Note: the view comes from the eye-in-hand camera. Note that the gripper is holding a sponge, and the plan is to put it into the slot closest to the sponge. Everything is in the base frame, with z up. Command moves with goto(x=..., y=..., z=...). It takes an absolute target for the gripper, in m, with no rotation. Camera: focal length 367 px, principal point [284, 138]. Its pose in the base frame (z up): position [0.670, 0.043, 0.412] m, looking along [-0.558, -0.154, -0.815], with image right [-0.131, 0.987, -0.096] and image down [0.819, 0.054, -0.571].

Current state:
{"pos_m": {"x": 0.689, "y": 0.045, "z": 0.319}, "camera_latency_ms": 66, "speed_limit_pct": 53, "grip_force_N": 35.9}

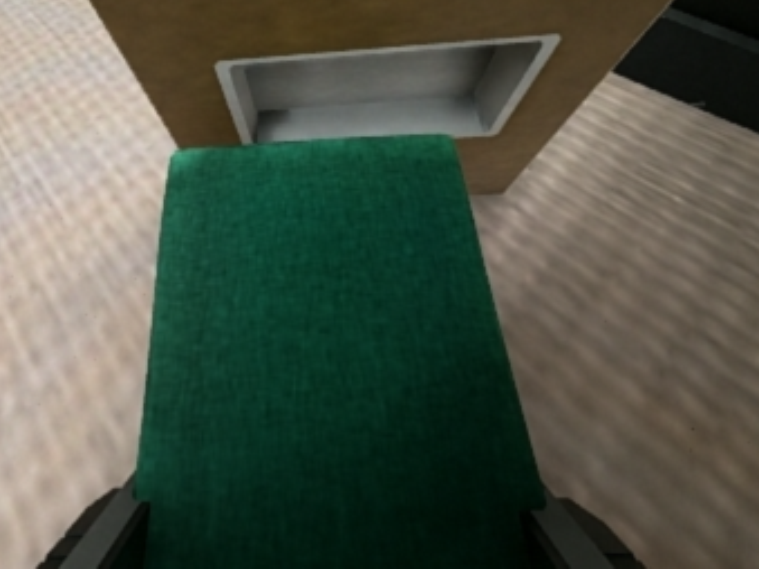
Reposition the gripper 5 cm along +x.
goto(x=0.739, y=0.045, z=0.319)
